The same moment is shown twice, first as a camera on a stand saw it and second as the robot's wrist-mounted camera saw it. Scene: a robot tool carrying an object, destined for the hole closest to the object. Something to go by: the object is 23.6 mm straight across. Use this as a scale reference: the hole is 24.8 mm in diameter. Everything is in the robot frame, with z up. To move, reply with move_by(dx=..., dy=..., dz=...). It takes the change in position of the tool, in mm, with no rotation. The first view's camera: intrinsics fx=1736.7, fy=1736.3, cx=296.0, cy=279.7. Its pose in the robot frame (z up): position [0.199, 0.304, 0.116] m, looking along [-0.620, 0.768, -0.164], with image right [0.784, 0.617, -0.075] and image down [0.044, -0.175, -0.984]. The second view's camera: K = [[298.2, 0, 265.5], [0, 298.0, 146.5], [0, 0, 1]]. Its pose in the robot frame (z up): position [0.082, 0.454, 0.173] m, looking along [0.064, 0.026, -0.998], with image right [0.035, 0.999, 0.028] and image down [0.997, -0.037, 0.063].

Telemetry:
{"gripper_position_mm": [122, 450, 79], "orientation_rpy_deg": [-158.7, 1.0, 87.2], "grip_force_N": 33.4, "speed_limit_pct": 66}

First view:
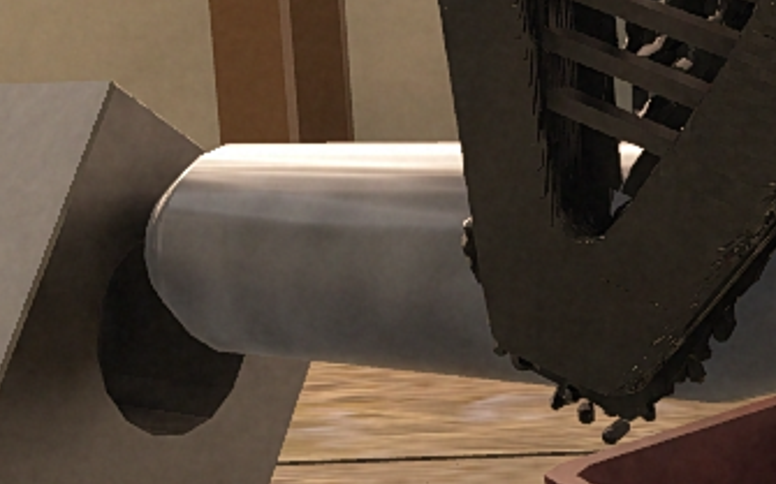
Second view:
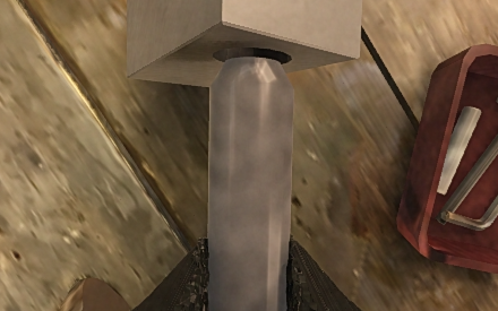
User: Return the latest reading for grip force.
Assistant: 33.4 N

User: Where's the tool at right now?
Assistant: [122, 450, 79]
